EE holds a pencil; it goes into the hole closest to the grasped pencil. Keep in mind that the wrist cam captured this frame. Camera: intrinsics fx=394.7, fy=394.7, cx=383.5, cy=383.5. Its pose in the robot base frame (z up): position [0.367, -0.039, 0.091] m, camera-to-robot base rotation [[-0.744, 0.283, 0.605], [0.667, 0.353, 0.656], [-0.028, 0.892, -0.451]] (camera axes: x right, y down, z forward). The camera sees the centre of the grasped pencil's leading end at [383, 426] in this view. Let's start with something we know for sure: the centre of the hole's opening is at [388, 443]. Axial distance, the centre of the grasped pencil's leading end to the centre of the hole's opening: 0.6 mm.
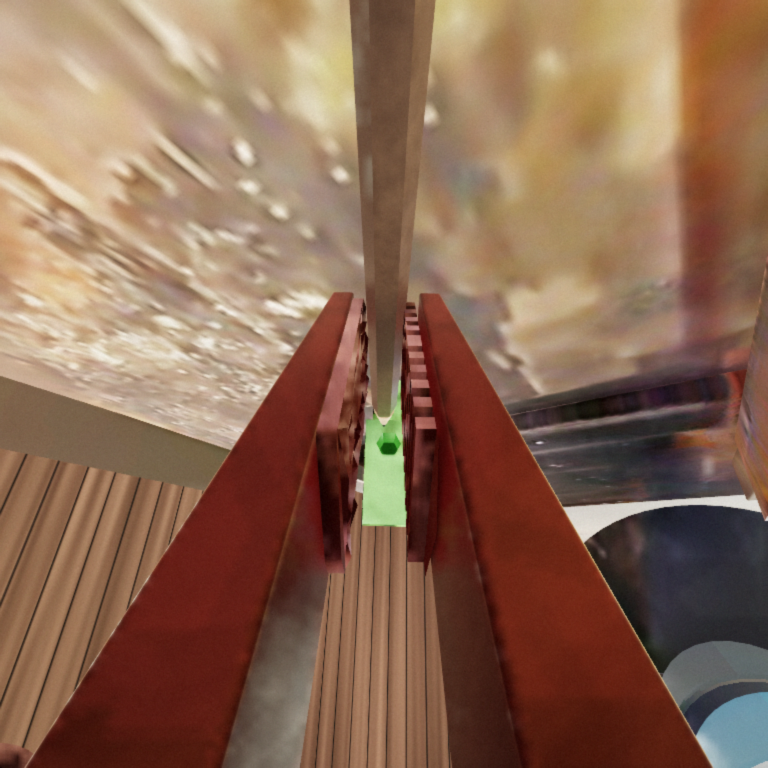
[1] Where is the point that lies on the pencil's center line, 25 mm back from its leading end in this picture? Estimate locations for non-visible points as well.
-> [384, 396]
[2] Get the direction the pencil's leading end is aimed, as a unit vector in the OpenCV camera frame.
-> [-0.01, 0.42, 0.91]
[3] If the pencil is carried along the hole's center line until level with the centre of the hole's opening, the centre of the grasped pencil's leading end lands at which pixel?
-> [383, 426]
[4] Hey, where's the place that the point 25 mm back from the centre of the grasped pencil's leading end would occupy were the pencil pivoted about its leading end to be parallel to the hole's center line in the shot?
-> [382, 411]
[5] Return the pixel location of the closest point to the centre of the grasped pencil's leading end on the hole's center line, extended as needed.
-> [388, 443]
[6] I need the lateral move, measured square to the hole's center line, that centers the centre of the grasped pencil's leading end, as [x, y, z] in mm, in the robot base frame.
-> [-0.6, 2.0, 5.6]
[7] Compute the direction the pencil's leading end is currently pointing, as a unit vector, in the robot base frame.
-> [0.67, 0.74, -0.03]
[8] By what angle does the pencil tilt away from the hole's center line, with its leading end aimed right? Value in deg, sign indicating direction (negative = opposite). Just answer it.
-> -1
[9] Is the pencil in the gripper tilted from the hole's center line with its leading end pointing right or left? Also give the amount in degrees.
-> Left, 1°
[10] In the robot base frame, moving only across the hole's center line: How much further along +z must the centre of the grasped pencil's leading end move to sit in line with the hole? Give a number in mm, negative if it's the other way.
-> 5.6
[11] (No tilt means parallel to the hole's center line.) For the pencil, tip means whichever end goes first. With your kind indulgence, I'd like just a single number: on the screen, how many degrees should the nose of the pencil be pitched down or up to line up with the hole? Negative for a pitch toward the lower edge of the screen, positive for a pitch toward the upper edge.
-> +9°
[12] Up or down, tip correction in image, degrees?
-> Up 9°
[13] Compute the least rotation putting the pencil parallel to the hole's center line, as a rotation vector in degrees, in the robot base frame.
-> [-7, 6, 1]
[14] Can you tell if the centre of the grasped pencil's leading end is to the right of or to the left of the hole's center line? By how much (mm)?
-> Left, 1.6 mm
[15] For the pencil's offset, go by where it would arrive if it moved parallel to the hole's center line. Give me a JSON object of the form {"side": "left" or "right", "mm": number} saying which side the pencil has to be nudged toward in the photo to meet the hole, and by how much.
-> {"side": "right", "mm": 1.6}
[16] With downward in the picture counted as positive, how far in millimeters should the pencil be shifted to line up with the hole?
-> +5.8 mm
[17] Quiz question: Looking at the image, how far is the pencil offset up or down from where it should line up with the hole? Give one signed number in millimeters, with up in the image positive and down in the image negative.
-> +5.8 mm
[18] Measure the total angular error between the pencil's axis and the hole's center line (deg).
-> 10°
